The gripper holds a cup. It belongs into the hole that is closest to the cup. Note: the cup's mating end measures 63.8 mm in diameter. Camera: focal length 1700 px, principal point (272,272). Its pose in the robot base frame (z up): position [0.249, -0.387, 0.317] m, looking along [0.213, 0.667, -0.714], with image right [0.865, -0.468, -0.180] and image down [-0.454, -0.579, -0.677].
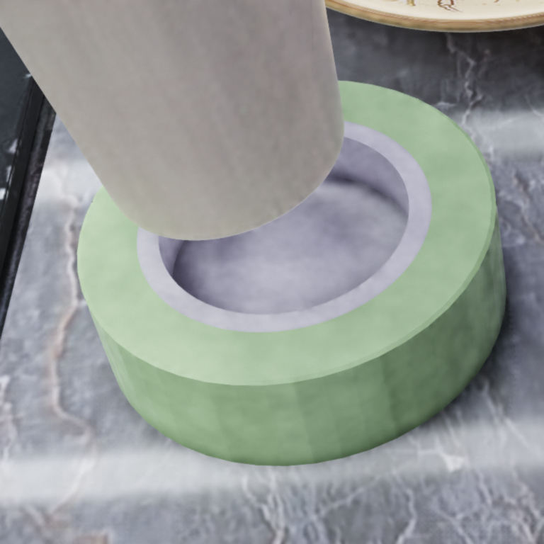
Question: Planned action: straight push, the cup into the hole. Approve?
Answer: Not yet. Swing the cup's top 5° to the right, pivoting on its bottom. Shift the cup 9.3 mm to the right and 7.6 mm toward the viewer. Then slide it straight in.
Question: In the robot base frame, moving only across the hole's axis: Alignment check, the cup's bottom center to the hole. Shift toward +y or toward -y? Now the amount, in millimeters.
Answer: -y, 10.1 mm
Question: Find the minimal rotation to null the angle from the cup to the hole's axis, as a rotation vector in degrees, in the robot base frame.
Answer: [3, 4, 0]
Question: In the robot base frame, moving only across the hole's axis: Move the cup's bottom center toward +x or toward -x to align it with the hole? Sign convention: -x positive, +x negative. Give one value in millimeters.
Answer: -6.5
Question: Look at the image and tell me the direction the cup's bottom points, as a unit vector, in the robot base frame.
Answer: [0.07, -0.05, -1.00]
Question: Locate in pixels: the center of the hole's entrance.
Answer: (282,218)
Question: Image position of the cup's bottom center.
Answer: (228,157)
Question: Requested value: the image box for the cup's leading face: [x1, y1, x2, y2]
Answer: [115, 77, 344, 244]
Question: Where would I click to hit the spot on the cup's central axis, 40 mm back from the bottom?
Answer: (180,33)
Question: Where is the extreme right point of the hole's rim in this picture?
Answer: (405,186)
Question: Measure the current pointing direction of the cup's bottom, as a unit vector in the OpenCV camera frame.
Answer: [0.26, 0.67, 0.69]
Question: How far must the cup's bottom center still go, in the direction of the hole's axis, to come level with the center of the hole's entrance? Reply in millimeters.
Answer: 18.0 mm
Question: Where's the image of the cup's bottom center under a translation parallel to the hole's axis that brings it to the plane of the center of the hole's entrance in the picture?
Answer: (242,208)
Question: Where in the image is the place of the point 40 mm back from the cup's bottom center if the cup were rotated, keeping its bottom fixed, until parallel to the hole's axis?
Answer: (194,32)
